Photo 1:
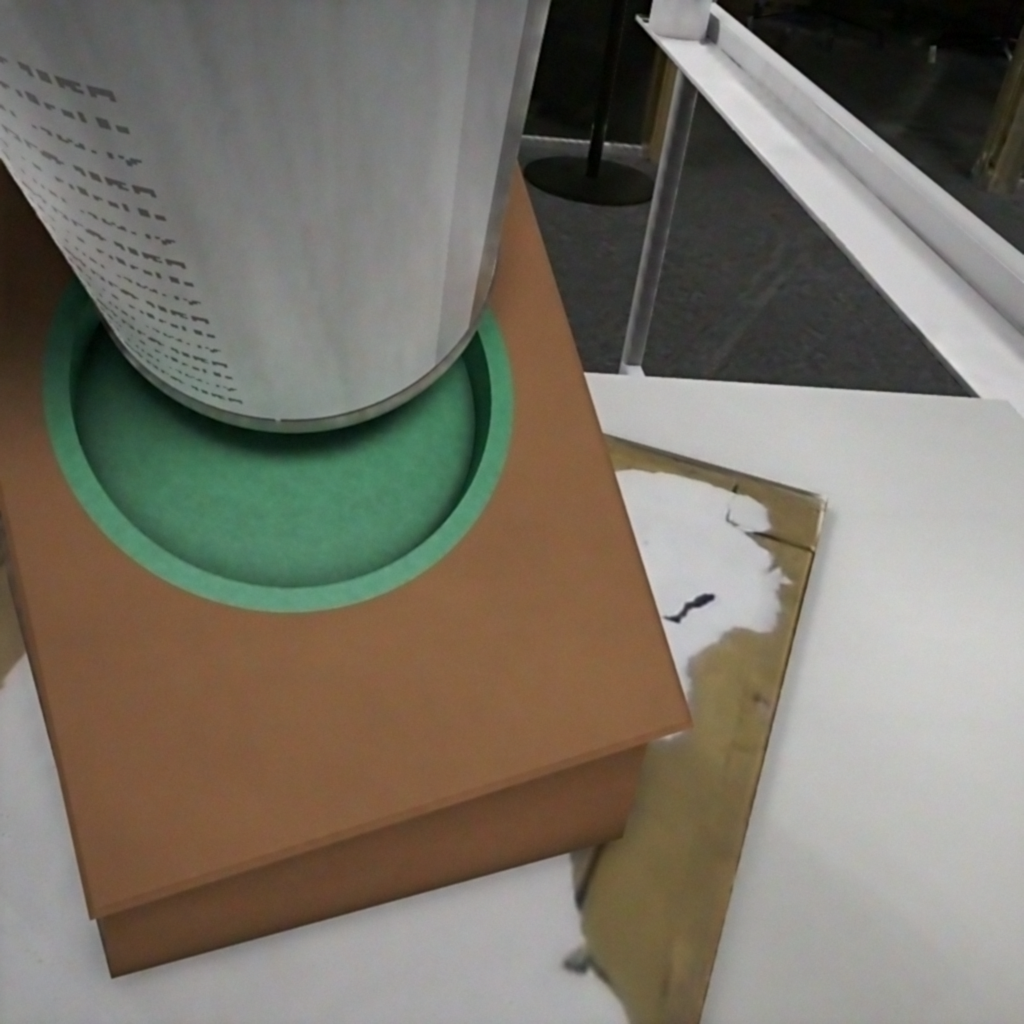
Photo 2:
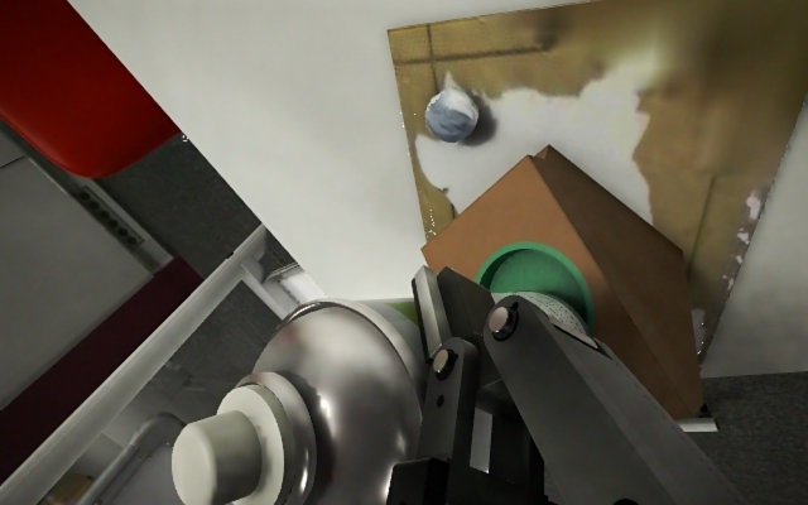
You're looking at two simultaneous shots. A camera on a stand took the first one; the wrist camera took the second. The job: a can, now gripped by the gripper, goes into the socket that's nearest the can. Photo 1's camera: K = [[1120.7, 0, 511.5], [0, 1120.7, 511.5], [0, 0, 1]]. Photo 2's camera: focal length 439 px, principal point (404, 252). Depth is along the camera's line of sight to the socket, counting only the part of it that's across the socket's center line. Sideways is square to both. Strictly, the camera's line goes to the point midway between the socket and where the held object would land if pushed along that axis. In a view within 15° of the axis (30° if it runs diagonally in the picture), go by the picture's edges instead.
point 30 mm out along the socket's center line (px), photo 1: (308, 308)
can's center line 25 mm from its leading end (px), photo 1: (280, 154)
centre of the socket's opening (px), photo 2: (526, 309)
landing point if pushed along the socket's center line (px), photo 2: (537, 350)
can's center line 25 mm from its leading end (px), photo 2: (511, 359)
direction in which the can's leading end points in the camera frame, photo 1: [-0.10, 0.21, 0.97]
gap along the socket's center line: 7.5 mm

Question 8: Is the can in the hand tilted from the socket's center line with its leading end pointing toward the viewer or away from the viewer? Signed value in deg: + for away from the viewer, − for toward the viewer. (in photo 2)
9.4

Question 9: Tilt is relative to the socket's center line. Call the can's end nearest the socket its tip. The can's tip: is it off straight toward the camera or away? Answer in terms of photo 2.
Away, by 9.4°.
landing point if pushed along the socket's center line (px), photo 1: (291, 256)
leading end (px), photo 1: (295, 235)
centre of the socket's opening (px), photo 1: (290, 383)

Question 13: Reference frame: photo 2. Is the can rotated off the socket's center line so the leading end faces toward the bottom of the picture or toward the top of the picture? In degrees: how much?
1.0° down

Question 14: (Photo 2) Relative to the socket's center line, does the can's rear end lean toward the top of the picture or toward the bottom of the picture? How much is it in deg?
1.0° up
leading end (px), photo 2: (530, 352)
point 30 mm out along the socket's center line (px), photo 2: (495, 316)

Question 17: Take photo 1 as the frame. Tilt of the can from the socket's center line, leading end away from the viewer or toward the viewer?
away
